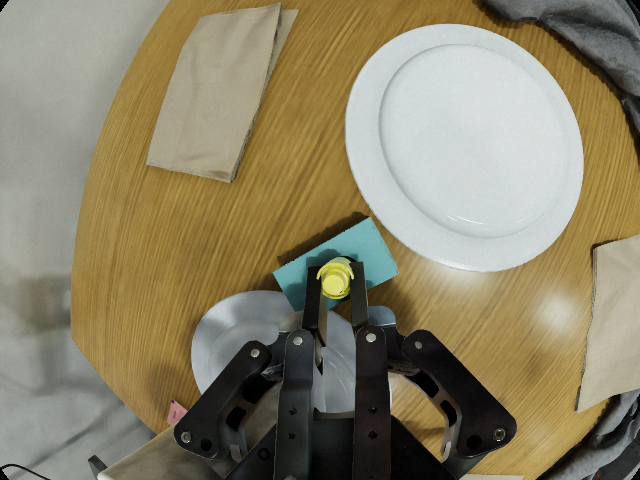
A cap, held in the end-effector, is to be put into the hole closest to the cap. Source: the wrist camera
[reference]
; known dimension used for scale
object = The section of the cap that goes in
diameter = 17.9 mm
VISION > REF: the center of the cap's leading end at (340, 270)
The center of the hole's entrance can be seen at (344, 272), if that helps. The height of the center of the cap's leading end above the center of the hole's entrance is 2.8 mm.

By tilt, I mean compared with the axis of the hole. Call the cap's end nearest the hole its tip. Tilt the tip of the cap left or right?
Right
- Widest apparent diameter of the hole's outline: 33 px
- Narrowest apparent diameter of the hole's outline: 32 px
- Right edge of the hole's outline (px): (360, 272)
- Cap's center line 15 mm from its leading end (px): (336, 277)
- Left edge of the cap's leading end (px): (326, 269)
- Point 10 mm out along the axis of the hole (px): (341, 276)
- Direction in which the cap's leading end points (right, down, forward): [0.20, -0.14, 0.97]
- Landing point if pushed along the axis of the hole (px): (341, 269)
